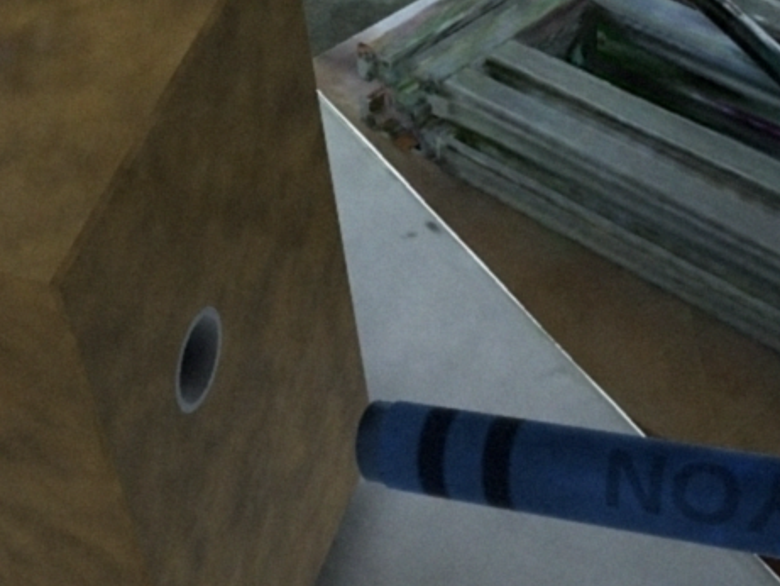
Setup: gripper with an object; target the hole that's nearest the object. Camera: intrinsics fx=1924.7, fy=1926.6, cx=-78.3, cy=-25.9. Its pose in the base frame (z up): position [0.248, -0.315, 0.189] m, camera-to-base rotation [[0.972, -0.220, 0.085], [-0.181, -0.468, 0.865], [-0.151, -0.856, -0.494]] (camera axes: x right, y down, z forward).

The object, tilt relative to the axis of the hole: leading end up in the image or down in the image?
Down
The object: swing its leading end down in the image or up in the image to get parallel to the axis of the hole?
Up
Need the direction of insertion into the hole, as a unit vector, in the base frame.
[-0.74, 0.67, 0.00]
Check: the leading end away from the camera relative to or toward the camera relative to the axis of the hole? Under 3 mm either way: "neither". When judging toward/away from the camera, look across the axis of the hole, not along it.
neither
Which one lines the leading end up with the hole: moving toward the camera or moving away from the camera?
Away
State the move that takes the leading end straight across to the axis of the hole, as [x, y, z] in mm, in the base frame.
[2.3, 2.5, 0.7]
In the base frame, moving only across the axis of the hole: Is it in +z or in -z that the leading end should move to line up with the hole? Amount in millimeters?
+z, 1 mm
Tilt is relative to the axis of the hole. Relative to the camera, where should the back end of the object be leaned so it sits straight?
Away from the camera
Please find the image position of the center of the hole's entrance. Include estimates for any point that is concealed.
(199, 359)
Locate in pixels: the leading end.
(369, 440)
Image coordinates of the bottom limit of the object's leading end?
(364, 482)
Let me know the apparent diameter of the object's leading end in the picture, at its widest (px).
83 px
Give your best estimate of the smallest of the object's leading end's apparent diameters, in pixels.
33 px
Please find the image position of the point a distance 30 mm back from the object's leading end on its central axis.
(713, 496)
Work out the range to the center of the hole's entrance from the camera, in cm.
19.3 cm
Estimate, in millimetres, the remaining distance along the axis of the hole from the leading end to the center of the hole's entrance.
18 mm
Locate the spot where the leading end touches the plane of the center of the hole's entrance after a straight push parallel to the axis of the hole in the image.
(185, 387)
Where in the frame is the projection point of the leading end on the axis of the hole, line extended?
(382, 410)
